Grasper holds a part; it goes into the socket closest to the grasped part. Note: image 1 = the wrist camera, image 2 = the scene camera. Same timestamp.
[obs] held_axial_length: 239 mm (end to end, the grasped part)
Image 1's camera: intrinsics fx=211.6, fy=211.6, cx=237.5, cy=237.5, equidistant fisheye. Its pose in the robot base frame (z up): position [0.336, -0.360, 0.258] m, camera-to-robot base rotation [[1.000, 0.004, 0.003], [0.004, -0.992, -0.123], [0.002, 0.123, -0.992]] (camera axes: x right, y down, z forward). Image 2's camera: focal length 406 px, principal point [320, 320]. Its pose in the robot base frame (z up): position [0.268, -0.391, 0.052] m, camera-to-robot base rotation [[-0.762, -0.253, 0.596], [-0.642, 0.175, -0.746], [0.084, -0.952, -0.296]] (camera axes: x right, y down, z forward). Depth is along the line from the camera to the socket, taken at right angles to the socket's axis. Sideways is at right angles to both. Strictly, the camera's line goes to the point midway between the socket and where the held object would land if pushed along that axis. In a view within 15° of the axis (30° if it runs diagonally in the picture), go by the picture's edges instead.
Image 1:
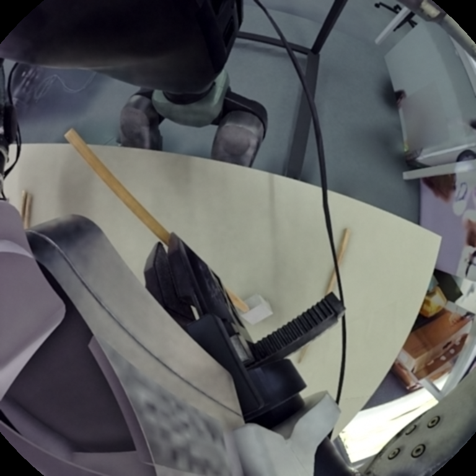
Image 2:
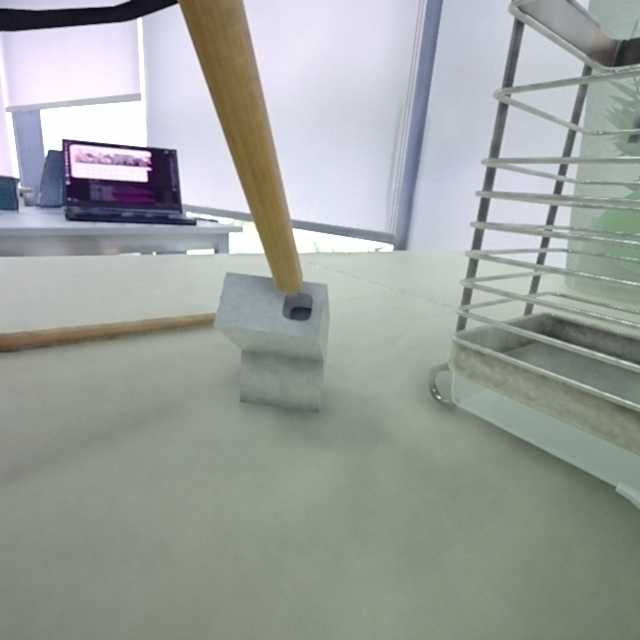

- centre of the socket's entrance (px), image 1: [243, 307]
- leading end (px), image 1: [246, 309]
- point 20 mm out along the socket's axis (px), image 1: [236, 301]
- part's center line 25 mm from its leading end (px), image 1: [239, 303]
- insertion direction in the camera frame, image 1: [0.46, 0.63, 0.63]
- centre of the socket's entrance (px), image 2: [297, 306]
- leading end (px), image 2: [290, 284]
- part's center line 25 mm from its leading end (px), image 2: [274, 227]
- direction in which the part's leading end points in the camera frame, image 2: [0.09, 0.46, 0.88]
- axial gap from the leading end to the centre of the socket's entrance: 0.0028 m
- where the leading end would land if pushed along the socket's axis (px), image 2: [291, 288]
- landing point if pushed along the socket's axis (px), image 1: [247, 310]

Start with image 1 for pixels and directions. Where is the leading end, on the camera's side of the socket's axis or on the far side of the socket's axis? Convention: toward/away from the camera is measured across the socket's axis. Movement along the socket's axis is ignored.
camera's side

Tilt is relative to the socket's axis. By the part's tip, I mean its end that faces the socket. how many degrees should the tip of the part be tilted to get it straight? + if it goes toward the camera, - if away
+12°

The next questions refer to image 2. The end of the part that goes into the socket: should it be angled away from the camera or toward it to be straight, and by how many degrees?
Away from the camera, 12°

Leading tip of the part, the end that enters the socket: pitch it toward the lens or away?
Away
